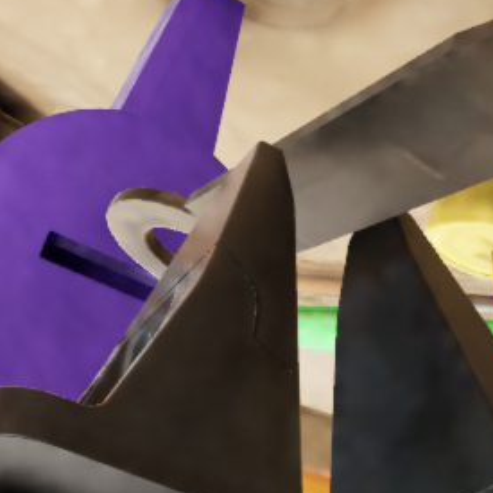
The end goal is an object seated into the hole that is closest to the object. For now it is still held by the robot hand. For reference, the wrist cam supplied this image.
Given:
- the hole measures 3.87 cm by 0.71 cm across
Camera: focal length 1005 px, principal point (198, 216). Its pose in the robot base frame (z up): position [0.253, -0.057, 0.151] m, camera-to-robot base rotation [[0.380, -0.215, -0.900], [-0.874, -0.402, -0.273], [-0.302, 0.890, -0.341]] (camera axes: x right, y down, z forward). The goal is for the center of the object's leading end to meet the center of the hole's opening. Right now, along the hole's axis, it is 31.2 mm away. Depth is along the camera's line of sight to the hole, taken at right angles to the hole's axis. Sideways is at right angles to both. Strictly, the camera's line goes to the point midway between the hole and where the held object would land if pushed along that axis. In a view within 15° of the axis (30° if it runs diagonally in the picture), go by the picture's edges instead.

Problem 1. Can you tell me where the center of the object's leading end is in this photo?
(159, 271)
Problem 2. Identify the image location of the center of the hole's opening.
(116, 274)
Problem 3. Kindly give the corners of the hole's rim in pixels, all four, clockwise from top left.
(49, 229), (190, 291), (181, 317), (38, 256)
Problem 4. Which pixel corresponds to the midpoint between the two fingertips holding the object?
(328, 191)
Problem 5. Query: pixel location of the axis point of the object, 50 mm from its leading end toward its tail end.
(268, 220)
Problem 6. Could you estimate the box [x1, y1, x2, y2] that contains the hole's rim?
[38, 229, 190, 317]
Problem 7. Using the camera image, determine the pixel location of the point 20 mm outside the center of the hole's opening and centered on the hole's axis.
(143, 259)
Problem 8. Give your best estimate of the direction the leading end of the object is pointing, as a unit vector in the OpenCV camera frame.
[-0.41, 0.22, 0.89]
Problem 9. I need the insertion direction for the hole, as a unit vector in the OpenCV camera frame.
[-0.38, 0.22, 0.90]
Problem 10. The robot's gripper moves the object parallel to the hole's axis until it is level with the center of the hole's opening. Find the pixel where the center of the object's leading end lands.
(115, 292)
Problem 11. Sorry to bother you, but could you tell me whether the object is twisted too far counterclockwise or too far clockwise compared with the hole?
Clockwise
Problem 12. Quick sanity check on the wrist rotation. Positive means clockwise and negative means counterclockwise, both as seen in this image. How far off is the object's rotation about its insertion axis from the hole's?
10°
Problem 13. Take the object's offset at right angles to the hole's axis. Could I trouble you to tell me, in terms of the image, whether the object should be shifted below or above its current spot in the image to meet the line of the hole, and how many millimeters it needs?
Above, 4 mm
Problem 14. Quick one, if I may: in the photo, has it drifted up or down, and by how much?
Down, 4 mm
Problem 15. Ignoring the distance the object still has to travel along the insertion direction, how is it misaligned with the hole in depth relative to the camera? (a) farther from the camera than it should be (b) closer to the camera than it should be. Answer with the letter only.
b
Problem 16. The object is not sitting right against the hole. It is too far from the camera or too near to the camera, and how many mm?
Too near to the camera, by 2 mm.
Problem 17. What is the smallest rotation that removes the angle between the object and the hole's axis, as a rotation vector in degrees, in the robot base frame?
[0, -1, 1]
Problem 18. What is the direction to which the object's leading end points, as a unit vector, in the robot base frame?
[-1.00, 0.03, 0.02]
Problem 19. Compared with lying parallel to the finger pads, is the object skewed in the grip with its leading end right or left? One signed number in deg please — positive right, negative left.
0
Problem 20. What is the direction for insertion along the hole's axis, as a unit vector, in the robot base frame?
[-1.00, 0.00, 0.00]
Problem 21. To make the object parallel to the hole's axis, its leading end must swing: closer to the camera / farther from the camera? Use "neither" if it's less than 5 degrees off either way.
neither
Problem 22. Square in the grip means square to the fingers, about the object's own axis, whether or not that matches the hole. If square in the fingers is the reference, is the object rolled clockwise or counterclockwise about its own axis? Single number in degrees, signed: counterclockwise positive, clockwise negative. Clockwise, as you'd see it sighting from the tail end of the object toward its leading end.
-11
